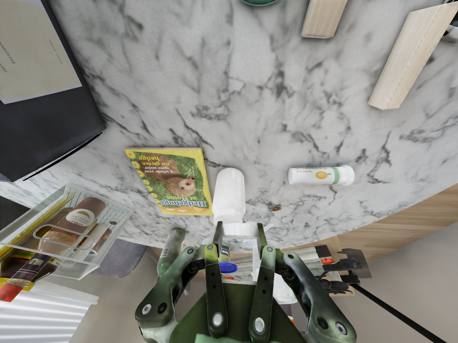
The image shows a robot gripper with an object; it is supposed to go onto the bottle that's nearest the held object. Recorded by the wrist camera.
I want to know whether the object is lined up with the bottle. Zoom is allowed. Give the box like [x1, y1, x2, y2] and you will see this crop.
[190, 180, 290, 280]
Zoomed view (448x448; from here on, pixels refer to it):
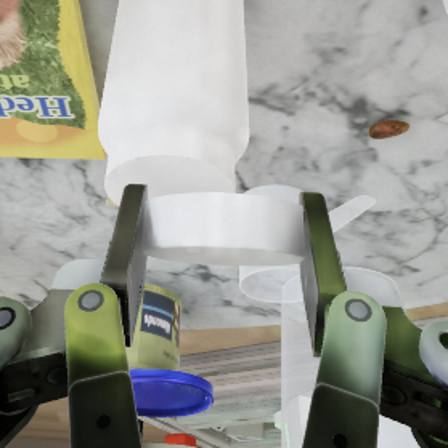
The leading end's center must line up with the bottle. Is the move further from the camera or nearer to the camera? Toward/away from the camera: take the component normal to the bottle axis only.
further
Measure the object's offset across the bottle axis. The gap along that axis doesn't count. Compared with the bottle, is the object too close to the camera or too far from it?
Too close
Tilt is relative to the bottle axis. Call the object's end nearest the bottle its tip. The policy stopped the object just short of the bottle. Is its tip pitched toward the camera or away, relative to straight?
Its tip is pitched toward the camera.
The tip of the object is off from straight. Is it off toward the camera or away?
toward
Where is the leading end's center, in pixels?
[224, 208]
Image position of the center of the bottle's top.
[169, 190]
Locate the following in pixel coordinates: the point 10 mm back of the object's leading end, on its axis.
[224, 246]
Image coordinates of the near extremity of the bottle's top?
[168, 154]
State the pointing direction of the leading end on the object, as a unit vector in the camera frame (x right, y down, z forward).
[0.05, -0.85, 0.52]
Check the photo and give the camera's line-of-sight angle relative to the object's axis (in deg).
81
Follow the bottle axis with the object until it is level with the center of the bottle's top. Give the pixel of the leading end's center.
[223, 178]
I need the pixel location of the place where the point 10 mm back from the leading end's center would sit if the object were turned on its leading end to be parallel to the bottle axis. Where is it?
[224, 242]
